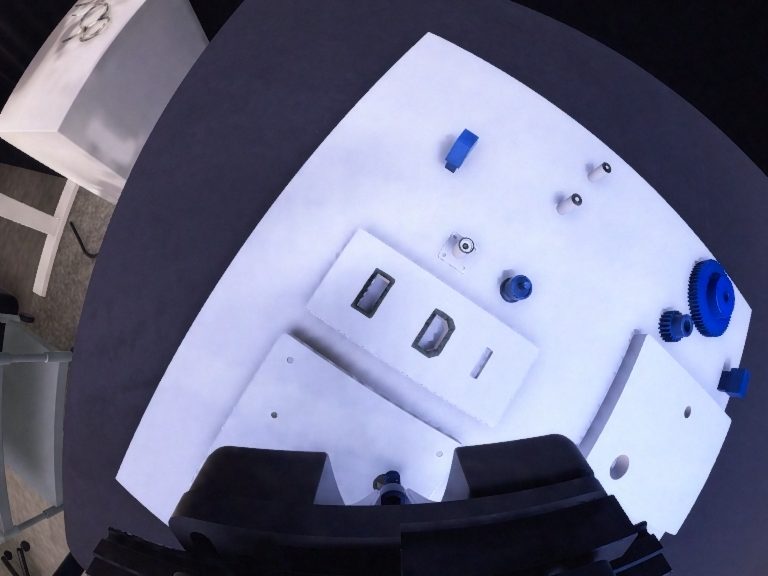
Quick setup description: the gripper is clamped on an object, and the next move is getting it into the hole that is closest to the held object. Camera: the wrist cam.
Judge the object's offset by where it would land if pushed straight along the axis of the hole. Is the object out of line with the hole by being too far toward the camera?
Yes
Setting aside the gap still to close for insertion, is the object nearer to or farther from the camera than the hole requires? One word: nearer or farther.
nearer
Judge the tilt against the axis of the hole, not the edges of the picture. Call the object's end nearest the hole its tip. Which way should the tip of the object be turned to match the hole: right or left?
Left
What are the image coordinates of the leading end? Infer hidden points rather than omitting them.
x=392, y=476
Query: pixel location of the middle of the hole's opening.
x=385, y=485
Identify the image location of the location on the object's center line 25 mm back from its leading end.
x=393, y=499
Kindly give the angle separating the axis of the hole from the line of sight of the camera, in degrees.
25 deg
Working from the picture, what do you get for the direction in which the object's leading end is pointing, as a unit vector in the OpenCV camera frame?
[0.01, 0.11, 0.99]
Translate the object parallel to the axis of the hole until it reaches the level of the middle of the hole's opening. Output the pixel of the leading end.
x=392, y=476
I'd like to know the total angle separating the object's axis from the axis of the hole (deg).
4 deg
